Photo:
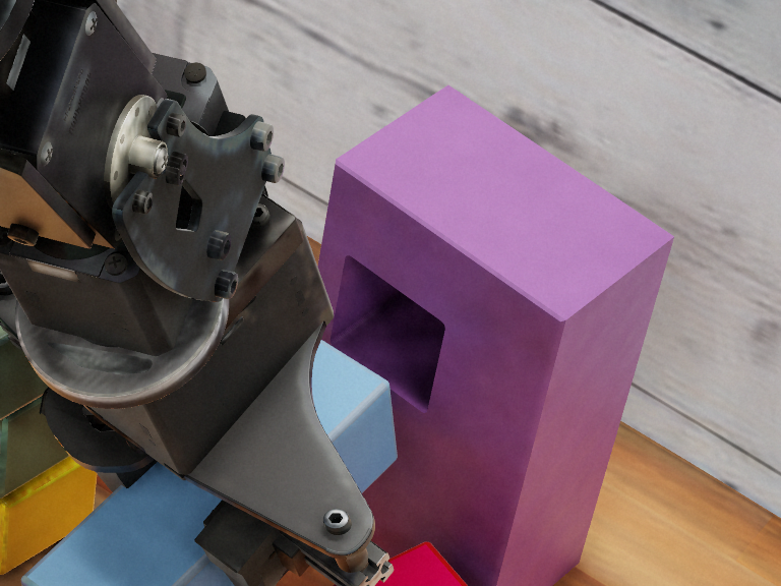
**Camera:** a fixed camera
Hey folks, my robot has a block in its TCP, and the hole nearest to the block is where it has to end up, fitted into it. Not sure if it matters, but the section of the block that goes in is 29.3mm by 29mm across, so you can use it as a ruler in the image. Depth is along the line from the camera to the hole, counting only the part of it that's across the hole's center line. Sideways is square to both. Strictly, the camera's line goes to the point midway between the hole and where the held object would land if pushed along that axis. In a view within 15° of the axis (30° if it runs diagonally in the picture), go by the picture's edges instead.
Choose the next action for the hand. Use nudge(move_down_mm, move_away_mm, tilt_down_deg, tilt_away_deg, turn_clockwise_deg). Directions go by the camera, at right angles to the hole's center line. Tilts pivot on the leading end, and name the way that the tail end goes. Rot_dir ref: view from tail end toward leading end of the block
nudge(-4.9, -9.6, -7, -9, 6)

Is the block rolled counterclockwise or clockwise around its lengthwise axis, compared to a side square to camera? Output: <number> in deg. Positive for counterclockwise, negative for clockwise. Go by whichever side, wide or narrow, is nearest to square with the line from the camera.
30
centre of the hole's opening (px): (386, 334)
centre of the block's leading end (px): (347, 389)
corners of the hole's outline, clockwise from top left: (345, 252), (446, 324), (426, 415), (329, 344)
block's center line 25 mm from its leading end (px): (275, 459)
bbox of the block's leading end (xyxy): [293, 319, 400, 458]
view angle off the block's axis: 65°
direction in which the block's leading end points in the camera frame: [0.64, -0.61, 0.46]

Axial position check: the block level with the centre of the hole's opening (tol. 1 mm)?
no
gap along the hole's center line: 11.0 mm
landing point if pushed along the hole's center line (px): (379, 366)
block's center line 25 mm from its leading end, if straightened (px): (273, 444)
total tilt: 12°
